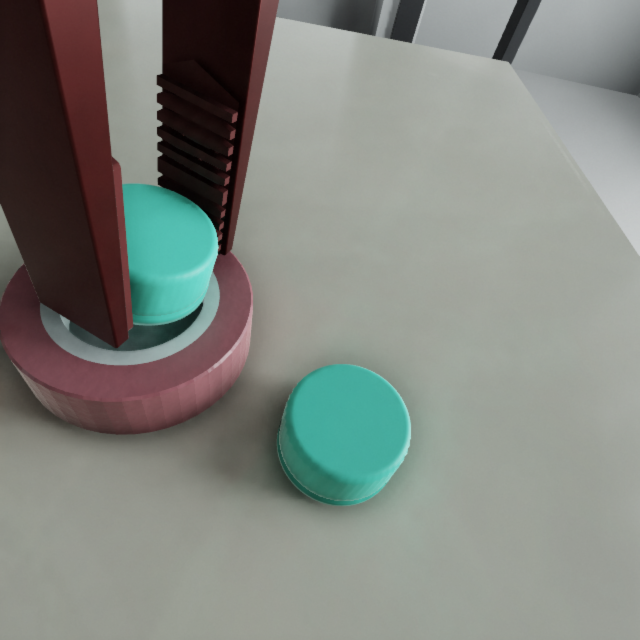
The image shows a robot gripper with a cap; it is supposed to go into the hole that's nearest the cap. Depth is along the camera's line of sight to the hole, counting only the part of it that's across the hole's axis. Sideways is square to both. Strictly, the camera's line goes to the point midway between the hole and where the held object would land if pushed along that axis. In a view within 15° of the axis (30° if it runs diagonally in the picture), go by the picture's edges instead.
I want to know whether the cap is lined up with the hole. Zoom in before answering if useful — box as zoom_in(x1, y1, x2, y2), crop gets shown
zoom_in(0, 80, 320, 400)
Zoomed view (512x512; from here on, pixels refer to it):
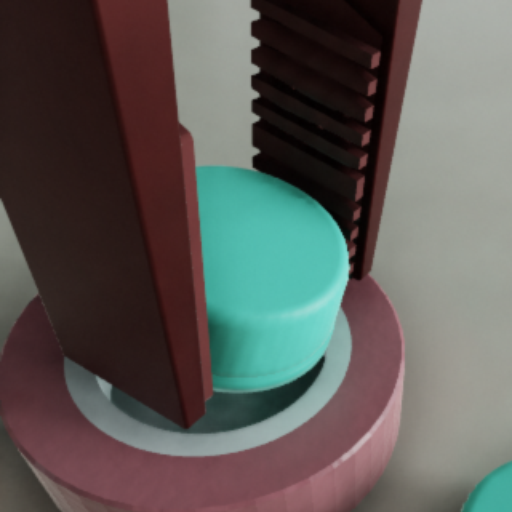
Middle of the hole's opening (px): (215, 343)
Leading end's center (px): (231, 308)
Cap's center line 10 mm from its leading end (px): (238, 268)
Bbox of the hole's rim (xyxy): [93, 268, 327, 433]
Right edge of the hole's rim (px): (324, 325)
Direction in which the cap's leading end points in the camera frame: [-0.40, 0.55, 0.73]
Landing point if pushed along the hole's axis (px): (234, 327)
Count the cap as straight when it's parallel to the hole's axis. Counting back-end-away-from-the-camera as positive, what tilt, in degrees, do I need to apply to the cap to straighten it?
7 degrees
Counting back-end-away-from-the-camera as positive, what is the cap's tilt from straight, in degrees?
-7 degrees
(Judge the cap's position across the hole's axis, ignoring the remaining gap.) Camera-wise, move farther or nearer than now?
Nearer
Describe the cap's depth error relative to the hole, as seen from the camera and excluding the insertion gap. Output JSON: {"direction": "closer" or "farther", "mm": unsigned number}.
{"direction": "farther", "mm": 3.0}
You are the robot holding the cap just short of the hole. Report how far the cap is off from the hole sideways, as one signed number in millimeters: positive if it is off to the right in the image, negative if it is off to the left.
+3.5 mm
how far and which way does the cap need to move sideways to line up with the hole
3.5 mm left
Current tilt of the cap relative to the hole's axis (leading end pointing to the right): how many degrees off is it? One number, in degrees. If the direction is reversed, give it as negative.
-12
